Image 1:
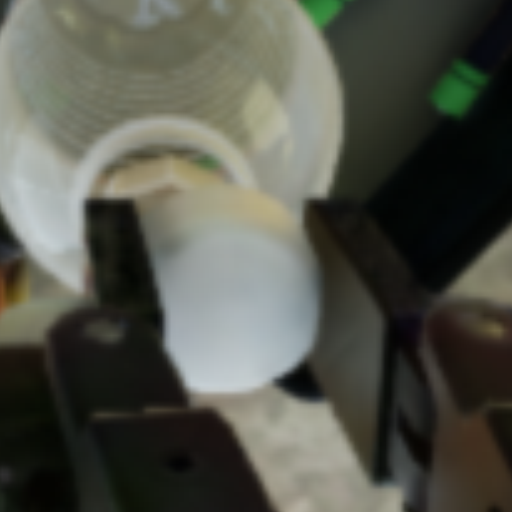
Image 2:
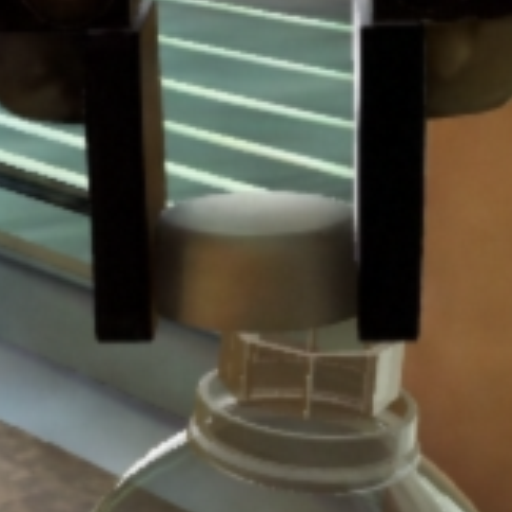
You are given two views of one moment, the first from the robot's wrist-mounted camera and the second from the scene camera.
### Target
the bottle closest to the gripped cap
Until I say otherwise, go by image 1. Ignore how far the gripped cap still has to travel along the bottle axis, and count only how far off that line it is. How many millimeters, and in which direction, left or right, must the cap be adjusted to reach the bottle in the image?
6.1 mm, left

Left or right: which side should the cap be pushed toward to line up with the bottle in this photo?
left

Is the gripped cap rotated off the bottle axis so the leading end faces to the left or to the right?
left

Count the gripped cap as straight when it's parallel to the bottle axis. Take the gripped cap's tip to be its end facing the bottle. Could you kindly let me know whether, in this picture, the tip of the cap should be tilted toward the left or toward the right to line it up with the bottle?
The tip should be tilted toward the right.

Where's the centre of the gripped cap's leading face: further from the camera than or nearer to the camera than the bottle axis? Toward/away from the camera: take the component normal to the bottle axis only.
further

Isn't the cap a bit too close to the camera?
No

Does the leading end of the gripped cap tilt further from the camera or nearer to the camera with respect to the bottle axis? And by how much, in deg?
3° nearer
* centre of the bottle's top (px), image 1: [167, 246]
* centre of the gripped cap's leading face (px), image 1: [214, 271]
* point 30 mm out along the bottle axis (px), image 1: [177, 359]
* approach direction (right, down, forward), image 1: [0.08, -0.29, 0.95]
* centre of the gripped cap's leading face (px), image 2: [259, 300]
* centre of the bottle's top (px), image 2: [313, 326]
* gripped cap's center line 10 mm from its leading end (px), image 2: [258, 220]
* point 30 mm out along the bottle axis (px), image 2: [335, 78]
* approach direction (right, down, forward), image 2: [-0.04, 0.96, 0.28]
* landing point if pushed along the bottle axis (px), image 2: [258, 314]
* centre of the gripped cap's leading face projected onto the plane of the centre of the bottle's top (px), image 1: [213, 265]
